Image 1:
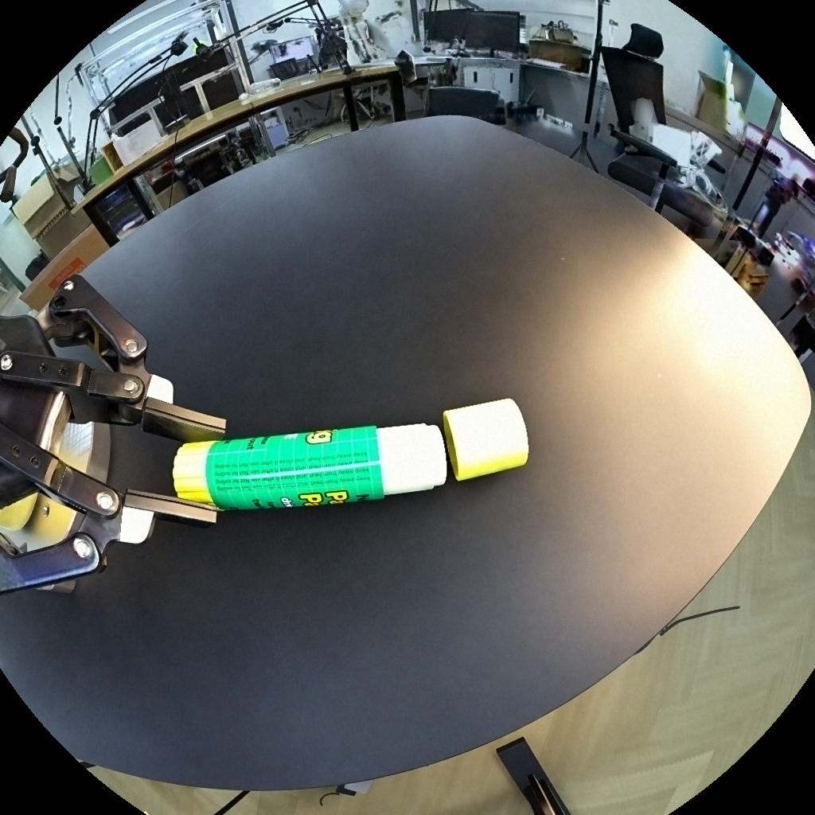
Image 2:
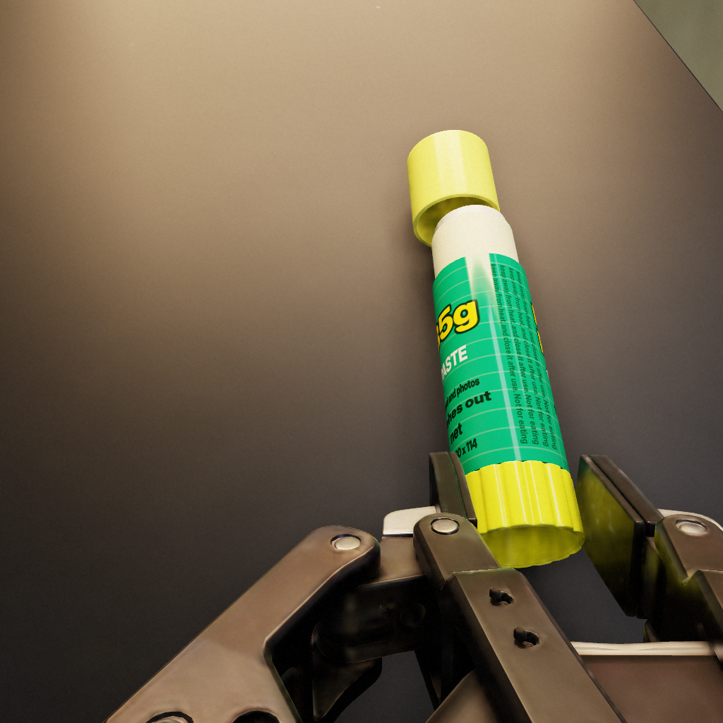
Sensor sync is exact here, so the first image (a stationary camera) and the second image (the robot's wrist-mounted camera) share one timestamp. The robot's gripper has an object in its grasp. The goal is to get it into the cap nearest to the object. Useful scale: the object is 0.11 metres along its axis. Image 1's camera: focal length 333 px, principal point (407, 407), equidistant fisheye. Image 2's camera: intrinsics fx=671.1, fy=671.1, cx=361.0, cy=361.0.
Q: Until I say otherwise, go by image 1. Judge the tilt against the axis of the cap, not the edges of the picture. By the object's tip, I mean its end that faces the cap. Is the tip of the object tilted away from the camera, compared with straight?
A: Yes
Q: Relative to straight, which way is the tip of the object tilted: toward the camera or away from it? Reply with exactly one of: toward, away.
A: away
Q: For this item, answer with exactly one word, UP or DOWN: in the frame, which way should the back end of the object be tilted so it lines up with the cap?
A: DOWN
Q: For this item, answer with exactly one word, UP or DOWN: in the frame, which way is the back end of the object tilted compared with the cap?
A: UP
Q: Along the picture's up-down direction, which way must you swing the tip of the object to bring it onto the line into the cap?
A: Upward
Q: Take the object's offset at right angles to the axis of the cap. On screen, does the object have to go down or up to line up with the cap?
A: Up
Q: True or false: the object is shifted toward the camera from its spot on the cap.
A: True
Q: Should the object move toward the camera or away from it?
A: away
